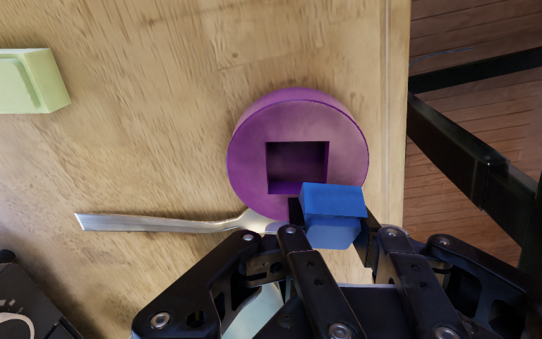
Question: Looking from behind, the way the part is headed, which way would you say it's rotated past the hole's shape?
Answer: Clockwise.
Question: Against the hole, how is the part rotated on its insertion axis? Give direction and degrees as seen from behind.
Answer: Clockwise 8°
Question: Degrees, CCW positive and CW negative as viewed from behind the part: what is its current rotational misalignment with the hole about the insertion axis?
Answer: -8°
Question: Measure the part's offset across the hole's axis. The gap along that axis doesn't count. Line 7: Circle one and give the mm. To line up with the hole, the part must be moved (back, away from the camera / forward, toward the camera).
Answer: Forward, toward the camera, 17.3 mm
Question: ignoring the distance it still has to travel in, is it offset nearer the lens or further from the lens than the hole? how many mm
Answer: further from the lens, 17.3 mm
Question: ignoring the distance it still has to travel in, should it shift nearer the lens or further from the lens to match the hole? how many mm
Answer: nearer the lens, 17.3 mm
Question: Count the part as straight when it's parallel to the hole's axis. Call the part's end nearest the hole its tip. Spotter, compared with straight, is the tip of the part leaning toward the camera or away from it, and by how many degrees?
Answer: Toward the camera, 19°
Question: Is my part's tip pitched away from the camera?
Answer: No.
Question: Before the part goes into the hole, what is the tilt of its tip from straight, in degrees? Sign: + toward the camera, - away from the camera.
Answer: +19°
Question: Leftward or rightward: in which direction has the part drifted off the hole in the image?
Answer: Rightward
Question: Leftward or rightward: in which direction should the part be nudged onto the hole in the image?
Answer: Leftward
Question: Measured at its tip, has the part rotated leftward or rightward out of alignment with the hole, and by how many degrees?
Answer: Rightward, 3°
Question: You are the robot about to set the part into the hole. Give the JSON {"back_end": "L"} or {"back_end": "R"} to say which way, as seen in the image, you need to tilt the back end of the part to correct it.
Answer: {"back_end": "R"}
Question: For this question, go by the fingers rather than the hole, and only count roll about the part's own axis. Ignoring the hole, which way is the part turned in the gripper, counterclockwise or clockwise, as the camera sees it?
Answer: It's turned clockwise in the gripper.
